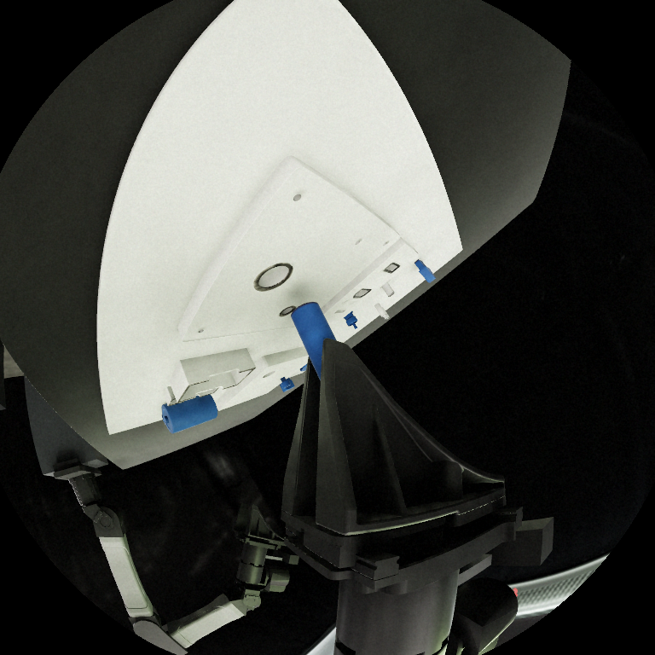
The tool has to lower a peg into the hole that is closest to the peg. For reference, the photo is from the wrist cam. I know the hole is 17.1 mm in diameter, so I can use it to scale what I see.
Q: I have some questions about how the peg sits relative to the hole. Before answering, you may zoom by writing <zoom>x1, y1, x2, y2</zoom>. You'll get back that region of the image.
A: <zoom>220, 240, 340, 360</zoom>
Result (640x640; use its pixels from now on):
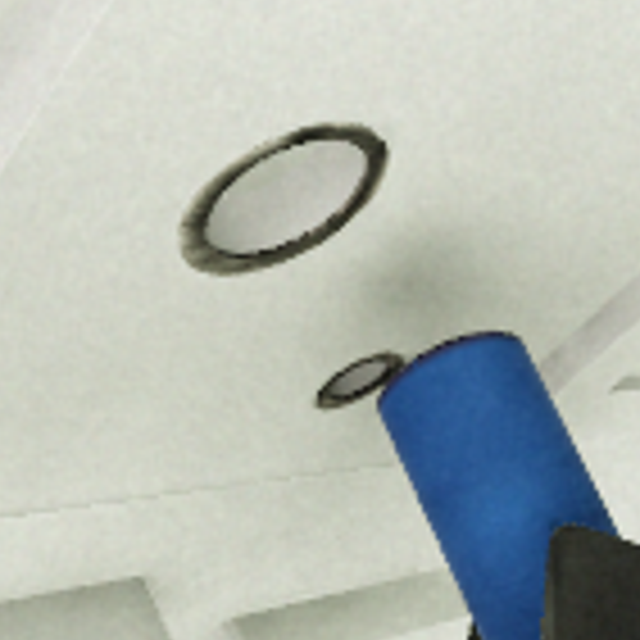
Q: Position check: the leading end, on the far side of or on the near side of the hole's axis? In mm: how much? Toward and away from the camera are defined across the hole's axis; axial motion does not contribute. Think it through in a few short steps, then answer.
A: Leading end at [449, 373], hole at [288, 201]
Gap along the axis ≈ 20.2 mm
Pushed straight in, it lands at [356, 215]
Its miss has a component of 45.9 px to the far side
Scale that way ≈ 4.88 px/mm
Offset = 45.9 / 4.88 = 9.4 mm
Answer: 9.4 mm to the far side
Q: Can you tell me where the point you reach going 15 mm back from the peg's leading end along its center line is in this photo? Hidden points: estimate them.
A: [513, 507]
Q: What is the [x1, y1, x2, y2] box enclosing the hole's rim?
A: [206, 140, 367, 258]
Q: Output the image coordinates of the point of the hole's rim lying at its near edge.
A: [263, 160]
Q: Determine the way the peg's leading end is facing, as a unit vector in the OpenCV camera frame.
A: [-0.43, -0.85, 0.30]
